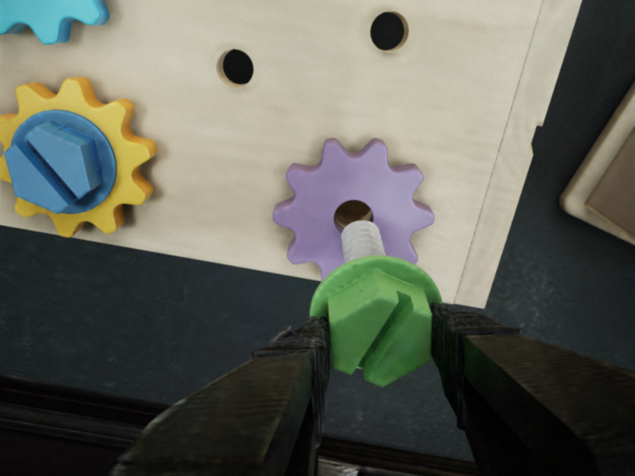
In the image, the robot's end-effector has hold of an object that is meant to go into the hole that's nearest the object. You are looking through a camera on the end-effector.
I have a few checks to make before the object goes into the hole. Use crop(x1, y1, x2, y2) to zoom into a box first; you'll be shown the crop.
crop(270, 170, 430, 330)
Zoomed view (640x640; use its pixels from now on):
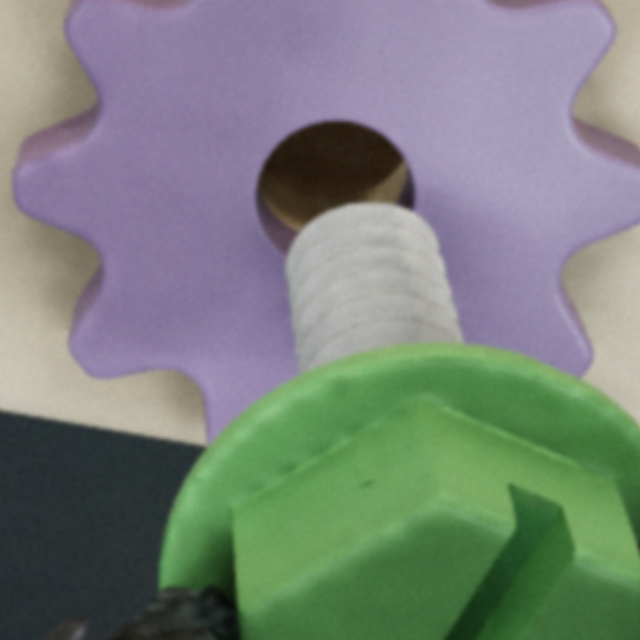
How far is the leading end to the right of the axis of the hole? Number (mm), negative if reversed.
2.2
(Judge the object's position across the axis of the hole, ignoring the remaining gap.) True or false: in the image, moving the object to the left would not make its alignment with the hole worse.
True
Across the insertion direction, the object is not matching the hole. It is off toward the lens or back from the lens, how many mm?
Back from the lens, 4.0 mm.
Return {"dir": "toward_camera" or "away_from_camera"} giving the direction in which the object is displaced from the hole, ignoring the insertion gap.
{"dir": "away_from_camera"}
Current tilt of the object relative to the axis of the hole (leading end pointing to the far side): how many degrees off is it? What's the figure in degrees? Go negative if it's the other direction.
-7
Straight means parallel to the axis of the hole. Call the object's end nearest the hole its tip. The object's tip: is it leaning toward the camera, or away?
toward
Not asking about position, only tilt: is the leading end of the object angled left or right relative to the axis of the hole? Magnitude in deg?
Left, 1°
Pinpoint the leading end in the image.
(369, 254)
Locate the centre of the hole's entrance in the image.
(335, 197)
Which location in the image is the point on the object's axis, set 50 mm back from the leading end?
(440, 604)
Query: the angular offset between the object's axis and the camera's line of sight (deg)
27°
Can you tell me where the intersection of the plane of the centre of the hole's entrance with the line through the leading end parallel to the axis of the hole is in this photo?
(367, 238)
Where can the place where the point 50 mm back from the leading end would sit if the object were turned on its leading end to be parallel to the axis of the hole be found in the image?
(412, 525)
